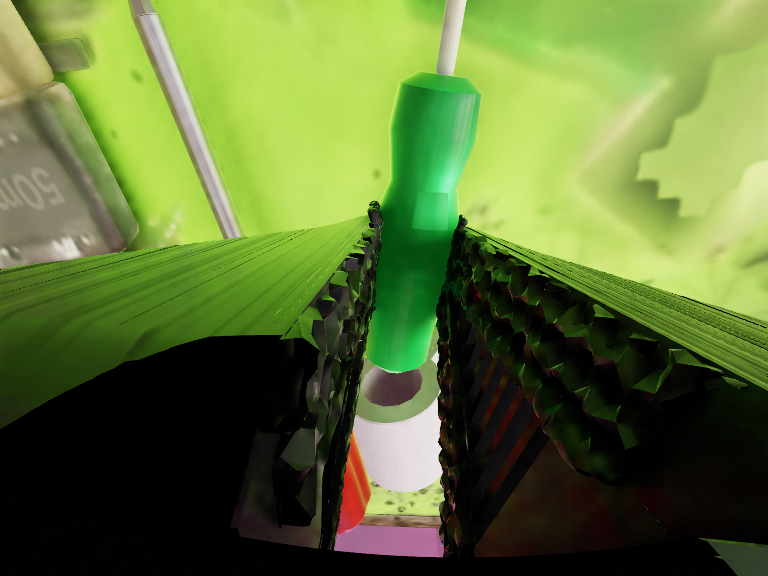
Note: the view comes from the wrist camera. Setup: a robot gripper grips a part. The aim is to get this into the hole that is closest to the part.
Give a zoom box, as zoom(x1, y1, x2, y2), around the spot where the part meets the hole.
zoom(220, 60, 650, 490)
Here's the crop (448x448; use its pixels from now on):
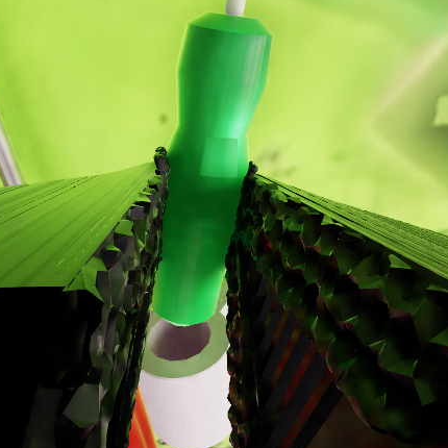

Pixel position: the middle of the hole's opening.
[179, 335]

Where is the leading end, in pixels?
[180, 311]

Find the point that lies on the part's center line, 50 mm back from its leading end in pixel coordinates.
[211, 130]

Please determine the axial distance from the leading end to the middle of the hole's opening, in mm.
15.5 mm

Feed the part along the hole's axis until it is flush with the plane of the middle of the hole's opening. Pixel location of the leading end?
[188, 351]

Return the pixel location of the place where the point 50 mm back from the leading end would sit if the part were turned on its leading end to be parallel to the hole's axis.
[144, 130]

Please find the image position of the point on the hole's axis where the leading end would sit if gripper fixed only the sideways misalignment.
[170, 296]

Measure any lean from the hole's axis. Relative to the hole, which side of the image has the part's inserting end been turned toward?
Left

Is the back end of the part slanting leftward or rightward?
It slants rightward.

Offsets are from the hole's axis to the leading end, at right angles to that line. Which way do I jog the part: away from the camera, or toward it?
away

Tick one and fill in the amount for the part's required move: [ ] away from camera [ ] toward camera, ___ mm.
Away from camera, 7.0 mm

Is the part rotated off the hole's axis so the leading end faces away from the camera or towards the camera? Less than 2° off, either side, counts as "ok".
Away

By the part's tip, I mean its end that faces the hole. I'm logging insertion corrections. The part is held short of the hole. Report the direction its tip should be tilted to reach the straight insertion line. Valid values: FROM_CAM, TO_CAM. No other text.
TO_CAM

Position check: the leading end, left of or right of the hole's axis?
Right
